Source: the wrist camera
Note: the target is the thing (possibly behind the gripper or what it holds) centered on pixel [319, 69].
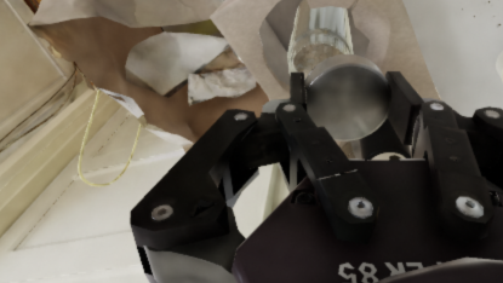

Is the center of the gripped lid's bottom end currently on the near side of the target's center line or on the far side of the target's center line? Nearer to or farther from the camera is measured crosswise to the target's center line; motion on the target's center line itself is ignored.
Near side
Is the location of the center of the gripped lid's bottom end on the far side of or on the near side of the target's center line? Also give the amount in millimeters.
Near side, 2.3 mm
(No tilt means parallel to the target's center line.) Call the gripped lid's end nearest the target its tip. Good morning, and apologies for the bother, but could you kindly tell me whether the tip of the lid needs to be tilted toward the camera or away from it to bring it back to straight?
Toward
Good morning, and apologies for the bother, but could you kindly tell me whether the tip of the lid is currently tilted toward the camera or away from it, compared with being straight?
Away
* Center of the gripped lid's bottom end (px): [343, 93]
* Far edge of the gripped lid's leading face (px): [344, 129]
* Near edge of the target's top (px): [318, 40]
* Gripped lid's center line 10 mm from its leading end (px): [347, 102]
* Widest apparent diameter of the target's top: 63 px
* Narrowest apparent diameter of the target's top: 54 px
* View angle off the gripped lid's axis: 28°
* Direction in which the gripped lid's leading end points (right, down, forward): [-0.02, -0.44, 0.90]
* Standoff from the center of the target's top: 30.5 mm
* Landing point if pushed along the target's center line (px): [341, 65]
